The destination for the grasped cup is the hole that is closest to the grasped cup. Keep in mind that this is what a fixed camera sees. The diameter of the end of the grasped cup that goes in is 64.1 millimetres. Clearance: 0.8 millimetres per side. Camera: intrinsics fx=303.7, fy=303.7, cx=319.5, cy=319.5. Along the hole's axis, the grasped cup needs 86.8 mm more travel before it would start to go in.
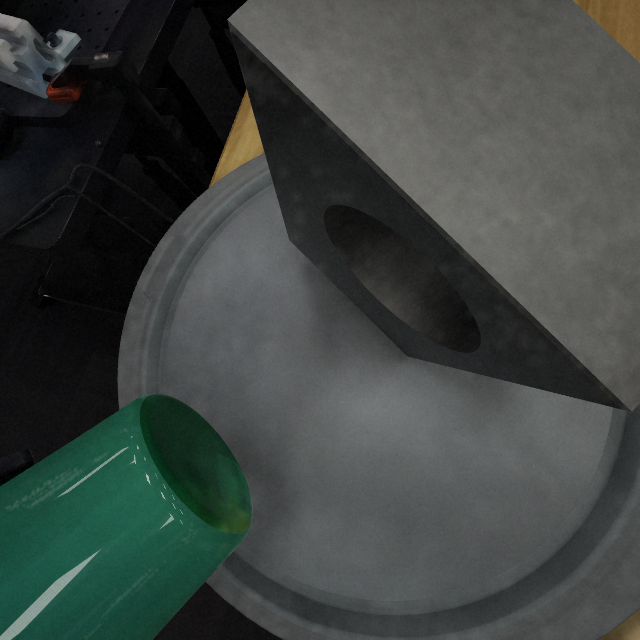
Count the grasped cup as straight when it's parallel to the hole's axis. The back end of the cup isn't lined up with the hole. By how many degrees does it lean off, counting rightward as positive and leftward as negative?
-6°
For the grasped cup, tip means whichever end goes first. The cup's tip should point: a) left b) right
a
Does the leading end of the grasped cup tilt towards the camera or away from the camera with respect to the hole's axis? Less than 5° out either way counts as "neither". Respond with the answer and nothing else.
away
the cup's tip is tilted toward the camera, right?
no
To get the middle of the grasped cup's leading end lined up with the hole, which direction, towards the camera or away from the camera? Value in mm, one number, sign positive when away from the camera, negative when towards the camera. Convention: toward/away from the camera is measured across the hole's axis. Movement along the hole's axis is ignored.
-6
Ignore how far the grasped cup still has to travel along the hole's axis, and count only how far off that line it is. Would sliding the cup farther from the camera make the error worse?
Yes
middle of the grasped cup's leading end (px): (205, 454)
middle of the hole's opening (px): (392, 283)
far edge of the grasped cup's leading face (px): (224, 435)
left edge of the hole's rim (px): (323, 217)
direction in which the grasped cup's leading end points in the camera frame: [0.77, -0.62, 0.14]
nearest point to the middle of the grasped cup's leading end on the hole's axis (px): (208, 471)
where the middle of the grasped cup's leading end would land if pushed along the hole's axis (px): (379, 278)
